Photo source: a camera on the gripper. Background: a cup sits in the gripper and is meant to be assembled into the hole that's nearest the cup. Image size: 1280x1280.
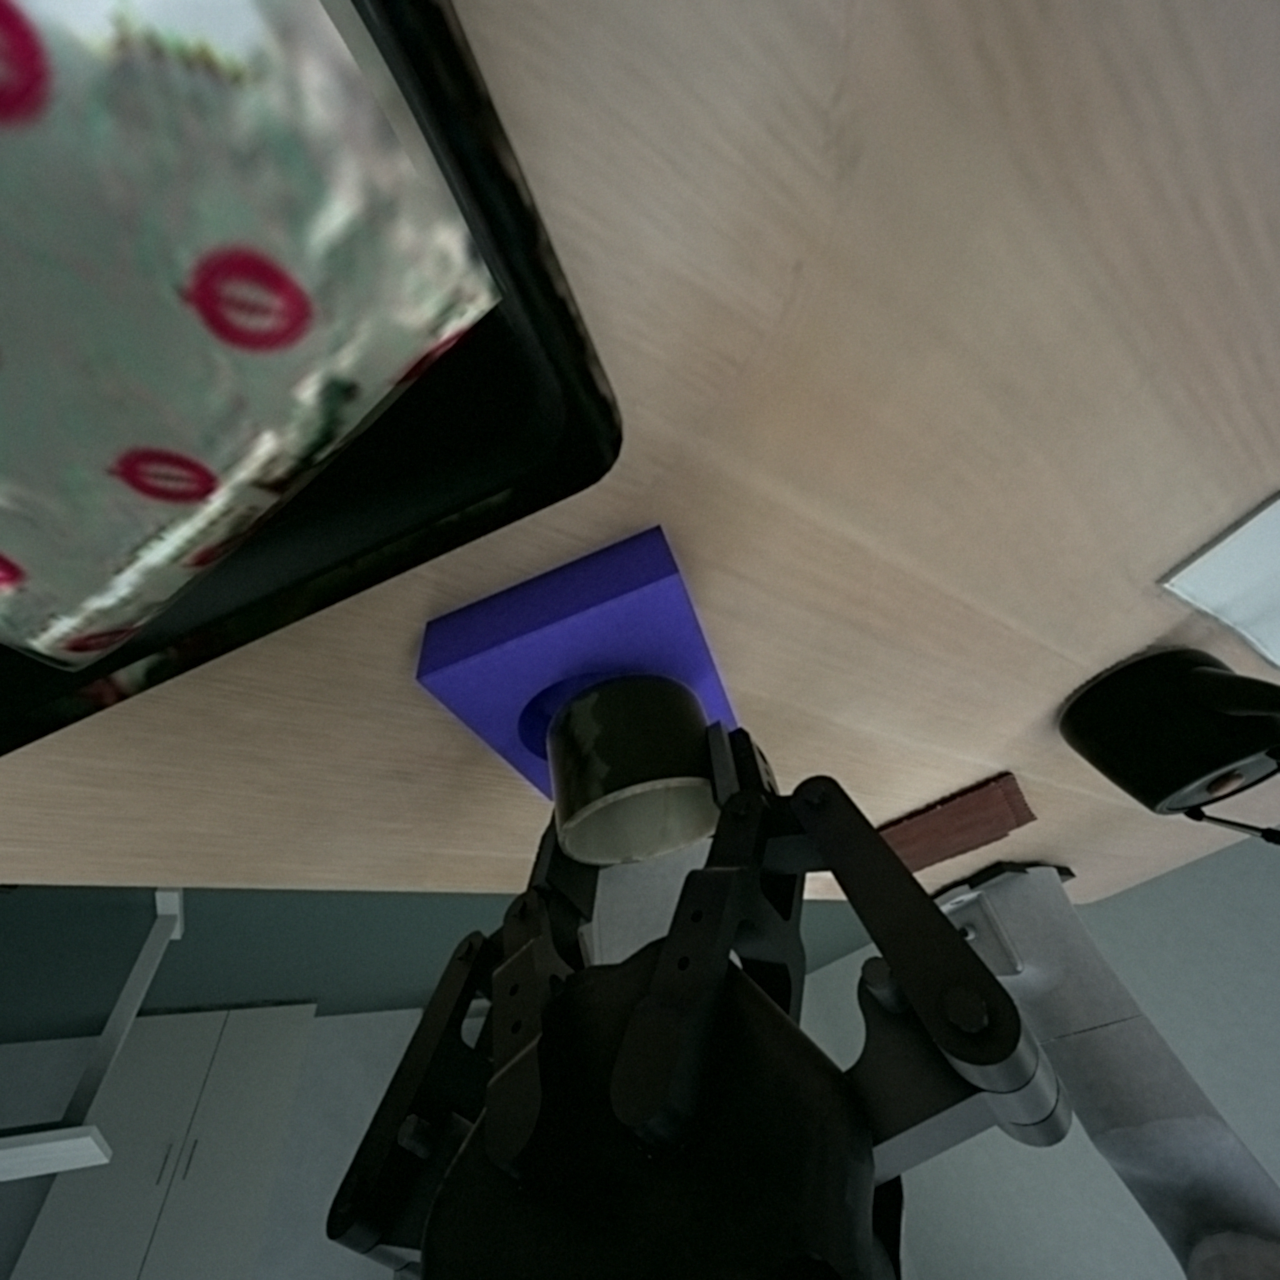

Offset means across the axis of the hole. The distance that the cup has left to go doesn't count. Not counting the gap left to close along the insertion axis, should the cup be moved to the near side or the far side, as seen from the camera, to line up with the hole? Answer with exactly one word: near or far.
far

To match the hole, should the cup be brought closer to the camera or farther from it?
Farther

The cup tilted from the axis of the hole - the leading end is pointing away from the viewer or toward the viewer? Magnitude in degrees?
toward, 3 degrees

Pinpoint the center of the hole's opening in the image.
(594, 723)

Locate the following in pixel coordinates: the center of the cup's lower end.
(623, 715)

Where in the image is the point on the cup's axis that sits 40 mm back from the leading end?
(646, 816)

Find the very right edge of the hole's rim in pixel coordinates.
(668, 709)

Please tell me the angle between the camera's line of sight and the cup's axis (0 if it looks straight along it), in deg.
56 degrees

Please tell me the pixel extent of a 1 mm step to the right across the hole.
2.5

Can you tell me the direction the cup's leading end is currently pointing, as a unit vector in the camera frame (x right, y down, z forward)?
[-0.21, -0.71, 0.67]

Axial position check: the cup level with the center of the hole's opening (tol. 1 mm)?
no

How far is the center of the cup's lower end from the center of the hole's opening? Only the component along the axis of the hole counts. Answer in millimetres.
10 mm

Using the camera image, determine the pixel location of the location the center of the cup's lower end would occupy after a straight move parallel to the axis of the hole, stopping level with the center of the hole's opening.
(619, 695)
